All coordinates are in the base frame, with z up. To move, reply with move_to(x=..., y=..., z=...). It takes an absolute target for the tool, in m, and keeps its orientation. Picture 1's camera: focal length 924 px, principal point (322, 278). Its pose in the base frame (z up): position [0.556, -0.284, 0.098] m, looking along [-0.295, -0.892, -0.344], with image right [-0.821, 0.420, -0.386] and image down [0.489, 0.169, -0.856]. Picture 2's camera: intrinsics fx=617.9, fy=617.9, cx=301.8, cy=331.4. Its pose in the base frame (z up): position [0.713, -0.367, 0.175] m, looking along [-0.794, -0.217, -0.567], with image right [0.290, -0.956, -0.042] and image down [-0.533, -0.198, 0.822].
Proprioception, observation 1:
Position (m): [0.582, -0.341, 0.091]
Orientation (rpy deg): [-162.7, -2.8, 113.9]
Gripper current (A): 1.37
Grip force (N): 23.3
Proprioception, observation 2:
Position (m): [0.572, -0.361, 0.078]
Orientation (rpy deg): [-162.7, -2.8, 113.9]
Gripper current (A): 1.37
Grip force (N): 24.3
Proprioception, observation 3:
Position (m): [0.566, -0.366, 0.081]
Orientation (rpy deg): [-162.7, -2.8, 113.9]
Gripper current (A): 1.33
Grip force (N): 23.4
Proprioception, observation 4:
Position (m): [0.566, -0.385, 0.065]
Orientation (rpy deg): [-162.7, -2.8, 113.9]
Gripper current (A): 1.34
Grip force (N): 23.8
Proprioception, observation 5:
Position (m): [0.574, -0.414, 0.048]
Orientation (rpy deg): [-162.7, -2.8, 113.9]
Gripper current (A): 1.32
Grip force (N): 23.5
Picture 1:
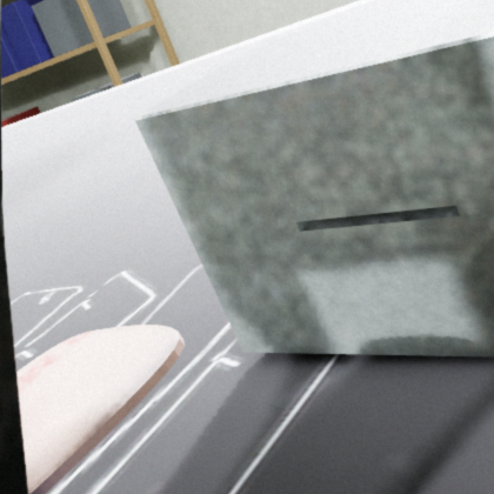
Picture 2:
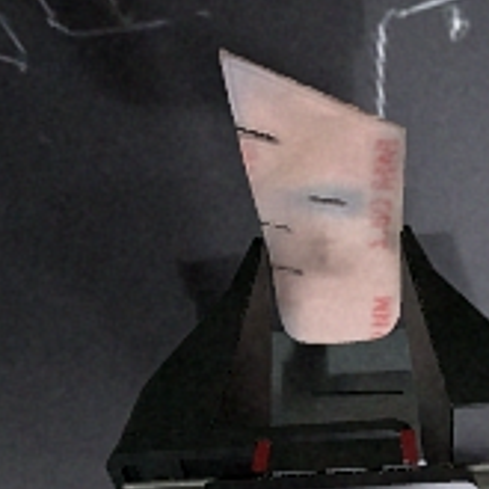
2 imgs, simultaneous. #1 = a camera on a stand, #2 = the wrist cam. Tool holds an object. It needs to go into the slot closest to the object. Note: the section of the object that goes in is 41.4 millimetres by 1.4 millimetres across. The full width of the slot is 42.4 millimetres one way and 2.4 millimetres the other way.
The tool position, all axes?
[0.574, -0.414, 0.048]
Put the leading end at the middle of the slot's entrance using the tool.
move_to(x=0.516, y=-0.441, z=0.034)
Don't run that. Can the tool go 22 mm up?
move_to(x=0.574, y=-0.414, z=0.070)
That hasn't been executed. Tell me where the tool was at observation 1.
[0.582, -0.341, 0.091]
